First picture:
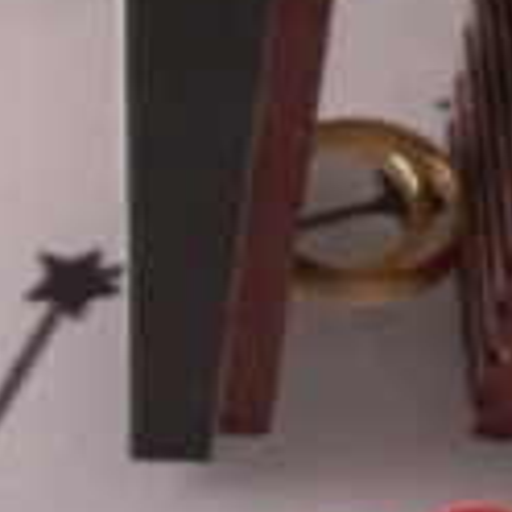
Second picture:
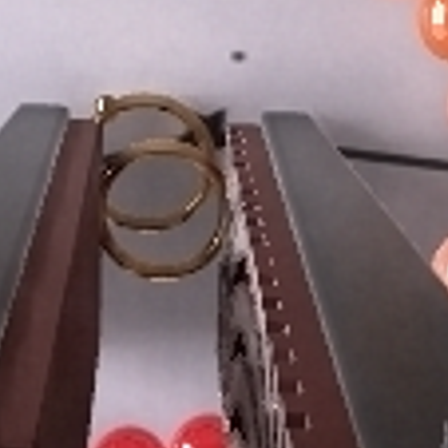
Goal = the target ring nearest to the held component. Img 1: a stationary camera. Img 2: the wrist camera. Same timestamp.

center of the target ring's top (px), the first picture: (319, 193)
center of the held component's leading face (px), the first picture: (364, 221)
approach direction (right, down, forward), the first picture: [0.01, 0.66, 0.75]
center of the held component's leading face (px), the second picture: (166, 205)
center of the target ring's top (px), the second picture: (142, 162)
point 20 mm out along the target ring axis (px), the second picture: (122, 220)
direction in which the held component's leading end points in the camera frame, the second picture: [-0.02, -0.40, 0.92]
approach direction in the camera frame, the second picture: [0.05, -0.39, 0.92]
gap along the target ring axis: 1.6 mm
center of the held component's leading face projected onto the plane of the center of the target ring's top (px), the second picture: (167, 201)
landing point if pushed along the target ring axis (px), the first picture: (363, 239)

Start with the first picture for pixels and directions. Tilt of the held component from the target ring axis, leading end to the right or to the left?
left

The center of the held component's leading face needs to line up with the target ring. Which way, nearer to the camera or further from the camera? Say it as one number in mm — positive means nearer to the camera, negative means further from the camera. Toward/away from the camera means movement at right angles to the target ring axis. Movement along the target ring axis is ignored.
-3.2

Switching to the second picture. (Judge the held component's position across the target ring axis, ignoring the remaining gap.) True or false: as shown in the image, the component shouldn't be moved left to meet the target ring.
False

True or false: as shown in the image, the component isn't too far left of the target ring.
True
